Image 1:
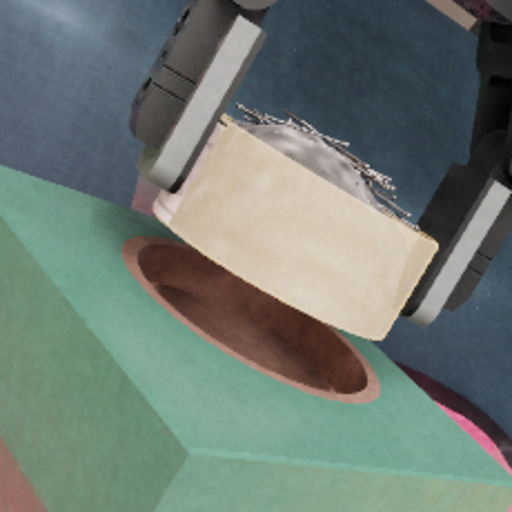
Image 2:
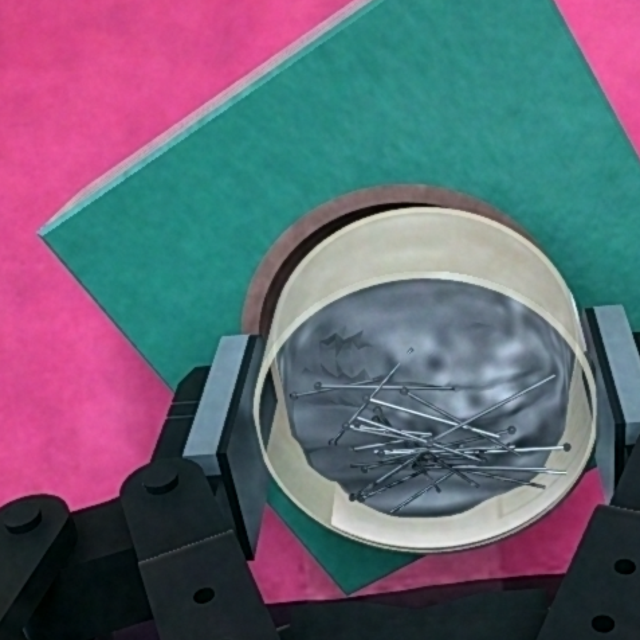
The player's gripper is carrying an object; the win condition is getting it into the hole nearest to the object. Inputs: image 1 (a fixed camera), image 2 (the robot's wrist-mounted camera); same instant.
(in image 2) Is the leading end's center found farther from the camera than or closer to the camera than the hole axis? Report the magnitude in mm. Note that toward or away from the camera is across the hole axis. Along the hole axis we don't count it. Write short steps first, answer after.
Image 2: leading end at (426, 348), hole at (407, 346)
Image 1: leading end at (271, 273), hole at (257, 316)
Let g be the gap along the axis, d the offset away from image 2's camera, and s the offset to the right in image 2
s ≈ 3.7 mm
In image 2 it looks 0.3 mm out along the axis: 0.43 g + 0.9 d - 0.02 s = 0.3
In image 1 it looks 9.9 mm out along the axis: 0.96 g + 0.28 d - 0.06 s = 9.9
Solving: g = 12.1 mm, d = -5.4 mm
So: closer, 5.4 mm

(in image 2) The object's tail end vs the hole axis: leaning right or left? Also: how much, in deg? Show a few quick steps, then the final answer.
Leading end at (426, 348)
30 mm back along its center line: (426, 445)
If it were straight, that would be at (426, 428)
The difference has a component of 0.7 px right
At about 6.11 px/mm, that's 0.7 / 6.11 = 0.1 mm
Its tail end leans asin(0.1 / 30) = 0° that way
So: 0°

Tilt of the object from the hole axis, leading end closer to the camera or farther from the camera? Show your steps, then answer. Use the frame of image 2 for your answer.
If it were straight, the object would be seen about 25° from end-on
It's seen about 32° from end-on
Its tail end leans 32 - 25 = 7° farther from the camera, so its leading end points closer to the camera
So: closer
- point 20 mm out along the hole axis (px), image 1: (301, 245)
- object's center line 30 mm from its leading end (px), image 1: (338, 157)
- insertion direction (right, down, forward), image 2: [0.00, -0.46, 0.89]
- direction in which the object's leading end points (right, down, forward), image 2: [0.00, -0.56, 0.83]
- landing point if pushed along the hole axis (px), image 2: (426, 323)
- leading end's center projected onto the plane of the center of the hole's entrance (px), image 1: (243, 317)
